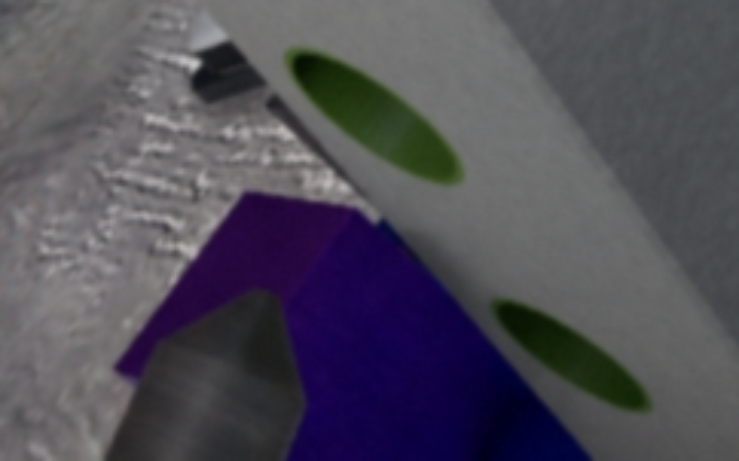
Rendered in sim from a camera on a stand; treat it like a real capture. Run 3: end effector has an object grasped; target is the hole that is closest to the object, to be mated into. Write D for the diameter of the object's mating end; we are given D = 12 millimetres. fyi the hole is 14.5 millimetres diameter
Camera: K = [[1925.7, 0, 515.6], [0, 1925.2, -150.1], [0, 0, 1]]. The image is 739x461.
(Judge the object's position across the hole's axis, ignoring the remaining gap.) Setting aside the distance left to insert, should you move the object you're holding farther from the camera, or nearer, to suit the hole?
Nearer
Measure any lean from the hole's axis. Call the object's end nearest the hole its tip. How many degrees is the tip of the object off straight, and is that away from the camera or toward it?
2°, toward the camera
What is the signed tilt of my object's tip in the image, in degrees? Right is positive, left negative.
-13°
